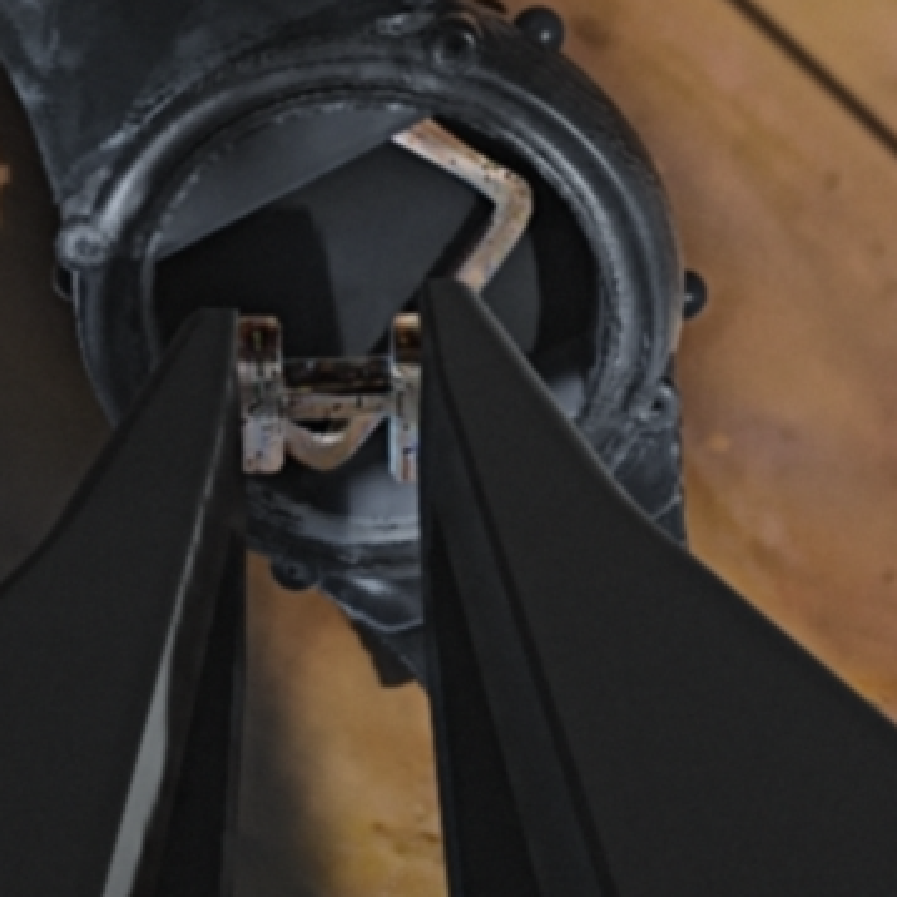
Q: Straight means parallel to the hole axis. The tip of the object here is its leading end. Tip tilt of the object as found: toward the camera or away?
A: As found, the tip is tilted 18.5° toward the camera.
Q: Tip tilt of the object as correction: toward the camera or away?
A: As correction, the tip should be tilted 18.5° away from the camera.
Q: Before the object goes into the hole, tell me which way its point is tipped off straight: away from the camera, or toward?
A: Toward
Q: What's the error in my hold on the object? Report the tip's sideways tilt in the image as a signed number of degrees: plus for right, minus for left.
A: -8.8°
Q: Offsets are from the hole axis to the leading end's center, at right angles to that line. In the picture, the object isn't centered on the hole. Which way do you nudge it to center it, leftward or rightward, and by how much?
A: Rightward, 1.6 mm
